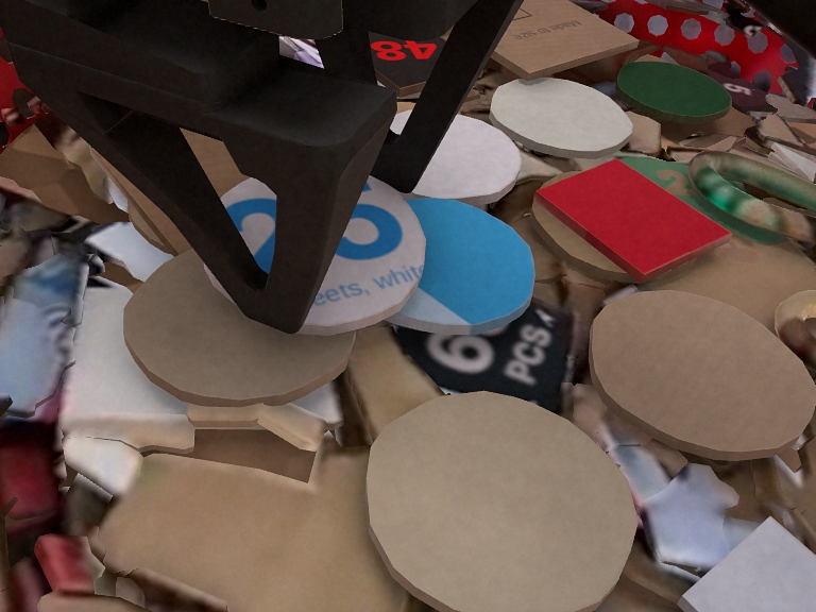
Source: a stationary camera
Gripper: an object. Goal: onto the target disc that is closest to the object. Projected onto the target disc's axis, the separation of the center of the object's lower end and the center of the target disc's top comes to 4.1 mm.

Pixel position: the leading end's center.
(318, 246)

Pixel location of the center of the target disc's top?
(244, 312)

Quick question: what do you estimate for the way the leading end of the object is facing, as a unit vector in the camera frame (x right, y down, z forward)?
[-0.15, 0.64, 0.75]

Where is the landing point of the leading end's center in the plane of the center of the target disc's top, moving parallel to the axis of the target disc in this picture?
(317, 258)

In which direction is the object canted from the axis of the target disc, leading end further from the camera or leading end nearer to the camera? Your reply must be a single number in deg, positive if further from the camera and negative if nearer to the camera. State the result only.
7

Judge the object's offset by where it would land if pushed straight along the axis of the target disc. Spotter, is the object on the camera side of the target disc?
No

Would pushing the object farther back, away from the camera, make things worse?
Yes

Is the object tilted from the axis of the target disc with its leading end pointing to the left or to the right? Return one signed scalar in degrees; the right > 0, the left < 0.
-2

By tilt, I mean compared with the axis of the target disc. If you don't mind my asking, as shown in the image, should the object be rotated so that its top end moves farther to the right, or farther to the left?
Its top end should move 2° farther to the left.

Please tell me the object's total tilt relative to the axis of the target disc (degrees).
8
